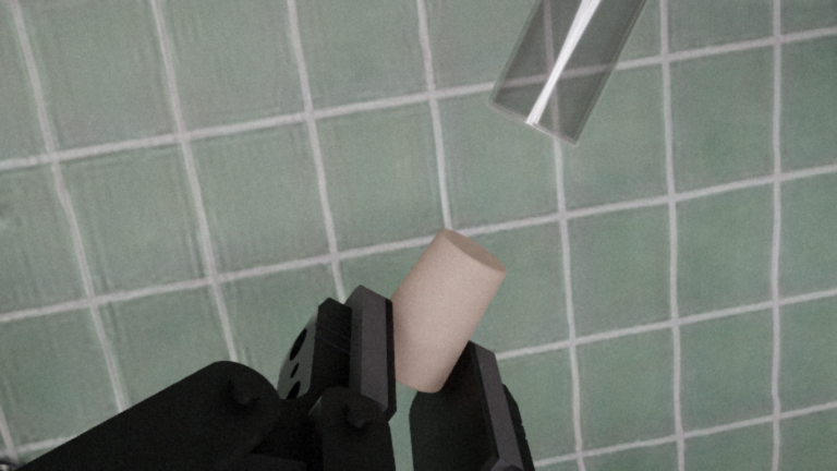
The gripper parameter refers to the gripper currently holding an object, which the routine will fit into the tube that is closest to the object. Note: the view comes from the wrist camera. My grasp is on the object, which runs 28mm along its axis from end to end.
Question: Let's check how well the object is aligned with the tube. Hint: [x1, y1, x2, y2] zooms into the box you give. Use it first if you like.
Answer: [360, 50, 730, 420]
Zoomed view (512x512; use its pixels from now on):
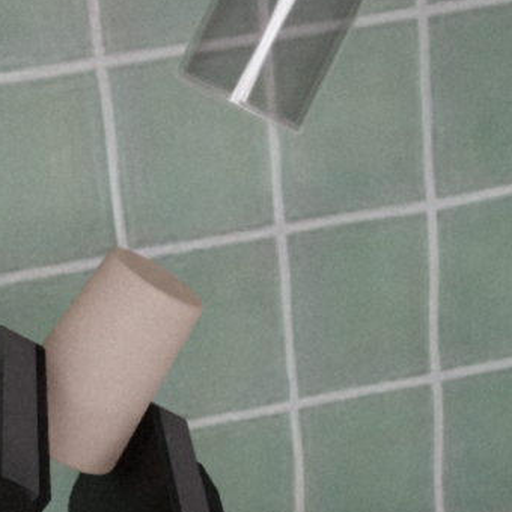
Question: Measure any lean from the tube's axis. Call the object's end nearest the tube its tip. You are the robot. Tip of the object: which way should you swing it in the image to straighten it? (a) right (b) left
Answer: b
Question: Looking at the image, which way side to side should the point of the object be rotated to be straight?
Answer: Left
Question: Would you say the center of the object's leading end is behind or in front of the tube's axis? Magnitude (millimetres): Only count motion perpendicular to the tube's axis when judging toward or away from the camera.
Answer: Hard to tell from this view: somewhere between 14.0 mm in front and 8.0 mm behind. I'd look again from closer, or from another side.
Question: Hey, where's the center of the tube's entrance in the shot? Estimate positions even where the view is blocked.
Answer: (235,105)
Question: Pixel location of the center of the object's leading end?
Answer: (158,276)
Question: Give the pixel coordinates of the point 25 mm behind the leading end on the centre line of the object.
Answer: (66,419)
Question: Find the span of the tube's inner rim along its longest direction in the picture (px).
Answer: 123 px
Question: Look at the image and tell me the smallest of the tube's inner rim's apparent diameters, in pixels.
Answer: 5 px
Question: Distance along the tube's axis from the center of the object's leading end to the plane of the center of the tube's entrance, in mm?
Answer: 25.5 mm
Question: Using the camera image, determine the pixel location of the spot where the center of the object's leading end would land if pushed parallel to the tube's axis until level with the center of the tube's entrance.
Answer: (239,108)
